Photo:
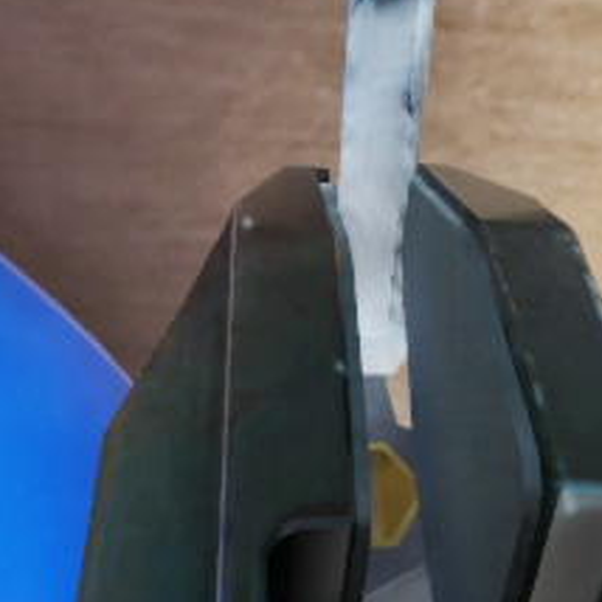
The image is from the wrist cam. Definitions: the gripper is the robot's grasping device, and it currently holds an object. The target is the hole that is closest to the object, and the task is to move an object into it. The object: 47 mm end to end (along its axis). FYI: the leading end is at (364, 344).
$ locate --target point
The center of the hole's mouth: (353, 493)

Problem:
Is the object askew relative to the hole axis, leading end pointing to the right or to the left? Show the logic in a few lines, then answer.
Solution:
Leading end at (364, 344)
30 mm back along its center line: (383, 102)
If it were straight, that would be at (358, 98)
The difference has a component of 25.5 px to the right
At about 10.63 px/mm, that's 25.5 / 10.63 = 2.4 mm
Its tail end leans asin(2.4 / 30) = 5° that way, so its leading end points to the left
=> Left
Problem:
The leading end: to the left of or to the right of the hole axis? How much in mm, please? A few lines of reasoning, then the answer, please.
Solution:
Leading end at (364, 344), hole at (353, 493)
Gap along the axis ≈ 22.5 mm
Pushed straight in, it lands at (367, 490)
Its miss has a component of 13.8 px to the right
Scale that way ≈ 8.42 px/mm
Offset = 13.8 / 8.42 = 1.6 mm
=> 1.6 mm right
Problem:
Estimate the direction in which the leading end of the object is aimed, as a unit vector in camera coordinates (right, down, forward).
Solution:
[-0.04, 0.85, 0.53]
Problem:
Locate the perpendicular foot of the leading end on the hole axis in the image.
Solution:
(348, 347)
